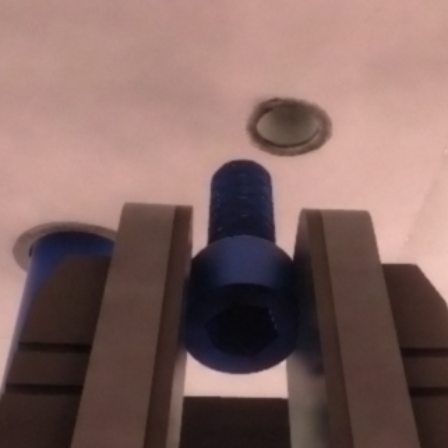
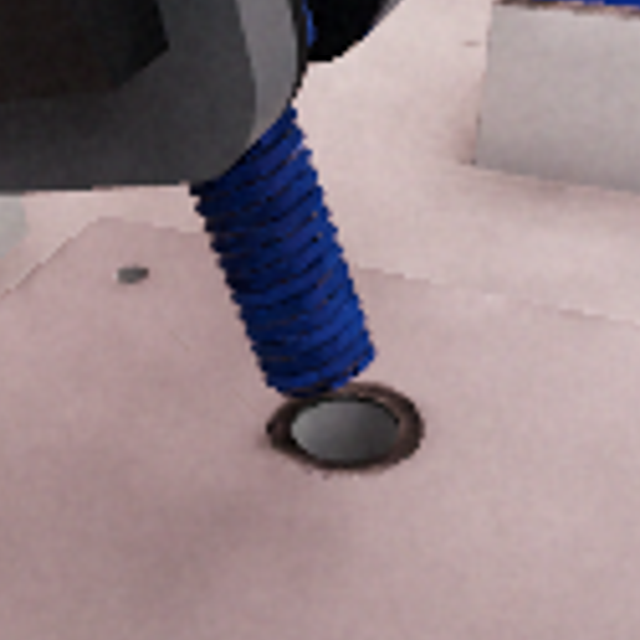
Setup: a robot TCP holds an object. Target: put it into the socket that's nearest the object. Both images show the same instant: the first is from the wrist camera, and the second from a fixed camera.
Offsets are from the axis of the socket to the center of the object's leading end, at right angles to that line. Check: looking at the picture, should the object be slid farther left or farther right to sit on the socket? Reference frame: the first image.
Farther right
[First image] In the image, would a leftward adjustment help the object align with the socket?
No
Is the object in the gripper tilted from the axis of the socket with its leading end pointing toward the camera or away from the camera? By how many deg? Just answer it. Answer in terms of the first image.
away, 20 degrees
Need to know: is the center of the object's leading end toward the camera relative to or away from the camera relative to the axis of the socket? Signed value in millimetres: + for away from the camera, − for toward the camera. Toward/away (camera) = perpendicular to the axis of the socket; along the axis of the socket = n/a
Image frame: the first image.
-0.3
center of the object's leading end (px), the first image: (241, 183)
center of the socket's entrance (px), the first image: (287, 128)
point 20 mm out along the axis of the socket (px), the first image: (291, 247)
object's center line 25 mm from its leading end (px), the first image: (241, 311)
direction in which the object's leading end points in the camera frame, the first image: [-0.08, -0.48, 0.87]
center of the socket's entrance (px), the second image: (345, 426)
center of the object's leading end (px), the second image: (320, 367)
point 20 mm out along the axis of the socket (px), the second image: (353, 192)
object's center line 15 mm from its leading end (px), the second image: (245, 162)
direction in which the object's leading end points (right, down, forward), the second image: [0.35, 0.76, 0.55]
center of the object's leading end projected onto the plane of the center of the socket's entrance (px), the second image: (319, 475)
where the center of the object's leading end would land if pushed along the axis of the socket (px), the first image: (242, 127)
